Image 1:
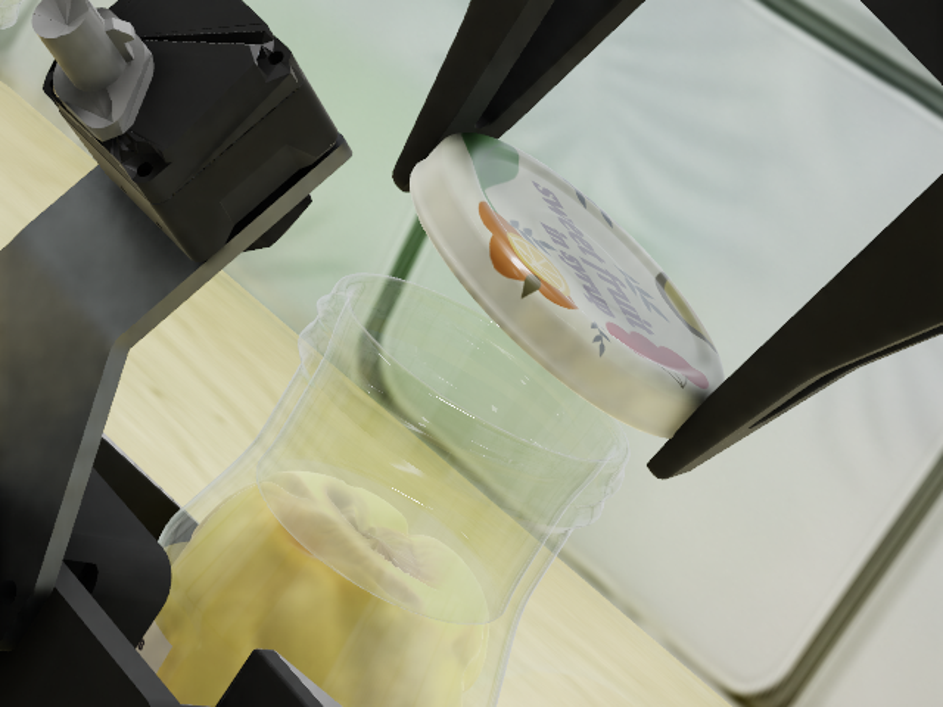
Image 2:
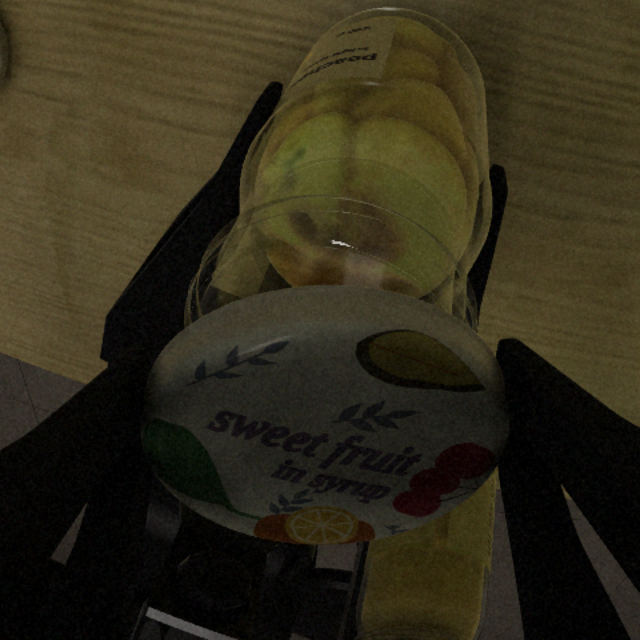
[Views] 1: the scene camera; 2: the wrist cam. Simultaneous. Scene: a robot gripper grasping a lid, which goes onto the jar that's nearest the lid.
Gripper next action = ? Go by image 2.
Tilt the lid's back end 12° to the left and 3° further from the camera, pivoting on its leading end. Move the lid 3.5 mm to the left and 1.0 mm further from the camera. Then slide it straight on.
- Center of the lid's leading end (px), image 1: [553, 299]
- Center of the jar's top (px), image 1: [486, 365]
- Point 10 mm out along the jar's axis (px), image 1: [518, 312]
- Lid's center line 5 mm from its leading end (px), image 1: [575, 276]
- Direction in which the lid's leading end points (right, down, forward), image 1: [-0.65, 0.68, 0.33]
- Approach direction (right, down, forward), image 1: [-0.50, 0.82, 0.29]
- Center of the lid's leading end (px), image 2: [325, 419]
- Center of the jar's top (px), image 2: [322, 355]
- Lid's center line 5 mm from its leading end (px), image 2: [325, 443]
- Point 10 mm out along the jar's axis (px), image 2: [310, 396]
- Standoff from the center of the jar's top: 15.0 mm
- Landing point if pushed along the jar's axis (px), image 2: [341, 357]
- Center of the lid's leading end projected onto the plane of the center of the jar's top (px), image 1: [505, 378]

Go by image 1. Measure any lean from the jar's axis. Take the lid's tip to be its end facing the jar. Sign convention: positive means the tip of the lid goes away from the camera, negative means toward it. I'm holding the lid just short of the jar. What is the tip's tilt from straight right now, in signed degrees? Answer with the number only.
3
